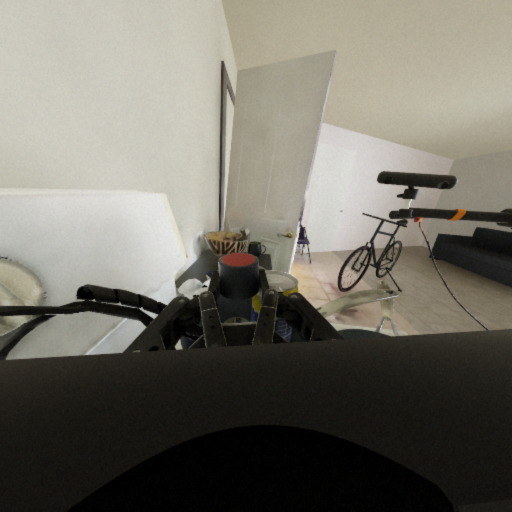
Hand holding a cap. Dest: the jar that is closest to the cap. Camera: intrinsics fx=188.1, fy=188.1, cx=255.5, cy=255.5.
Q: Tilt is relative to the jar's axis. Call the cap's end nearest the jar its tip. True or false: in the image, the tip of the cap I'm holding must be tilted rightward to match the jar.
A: False
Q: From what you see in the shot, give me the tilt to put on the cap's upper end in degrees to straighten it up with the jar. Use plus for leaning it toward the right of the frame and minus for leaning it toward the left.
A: 4°
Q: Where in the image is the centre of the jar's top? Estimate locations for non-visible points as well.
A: (237, 325)
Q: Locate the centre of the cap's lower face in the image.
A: (239, 288)
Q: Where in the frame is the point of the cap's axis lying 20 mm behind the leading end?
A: (239, 271)
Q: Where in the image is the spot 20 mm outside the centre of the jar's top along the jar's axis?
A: (238, 311)
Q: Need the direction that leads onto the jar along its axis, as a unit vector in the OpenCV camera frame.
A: [-0.08, 0.94, 0.33]
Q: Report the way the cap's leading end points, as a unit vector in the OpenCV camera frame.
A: [-0.02, 0.93, 0.37]
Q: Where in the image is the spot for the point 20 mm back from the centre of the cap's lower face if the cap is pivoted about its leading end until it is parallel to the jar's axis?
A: (240, 271)
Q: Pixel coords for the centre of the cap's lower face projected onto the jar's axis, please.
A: (239, 288)
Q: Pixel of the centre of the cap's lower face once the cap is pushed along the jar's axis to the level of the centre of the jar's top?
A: (237, 324)
